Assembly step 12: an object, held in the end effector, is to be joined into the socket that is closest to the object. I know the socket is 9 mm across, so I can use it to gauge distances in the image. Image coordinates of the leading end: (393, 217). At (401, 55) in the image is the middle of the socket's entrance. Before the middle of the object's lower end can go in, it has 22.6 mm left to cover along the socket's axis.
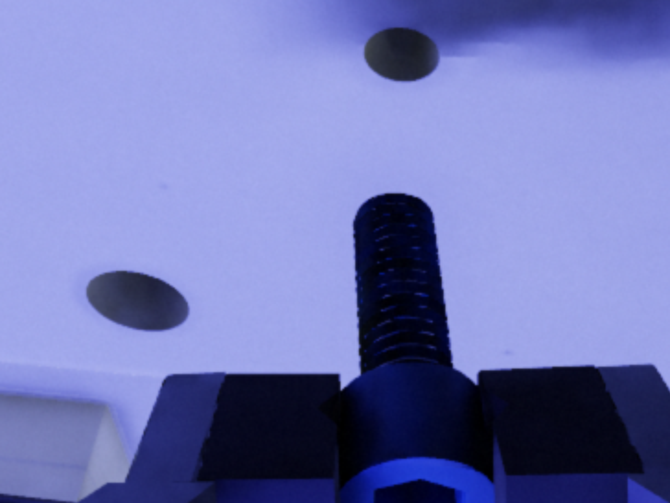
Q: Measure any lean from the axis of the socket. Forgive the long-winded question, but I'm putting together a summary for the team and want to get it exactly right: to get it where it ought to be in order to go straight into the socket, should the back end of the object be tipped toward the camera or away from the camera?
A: Away
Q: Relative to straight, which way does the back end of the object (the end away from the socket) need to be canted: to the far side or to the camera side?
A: Far side
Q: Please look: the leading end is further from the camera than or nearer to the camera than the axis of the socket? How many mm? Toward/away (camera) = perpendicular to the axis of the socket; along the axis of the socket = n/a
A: 0.0 mm
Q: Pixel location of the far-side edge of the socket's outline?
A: (399, 81)
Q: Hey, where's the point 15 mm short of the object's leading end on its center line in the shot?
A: (403, 351)
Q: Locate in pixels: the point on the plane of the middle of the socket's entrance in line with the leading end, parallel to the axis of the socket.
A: (406, 56)
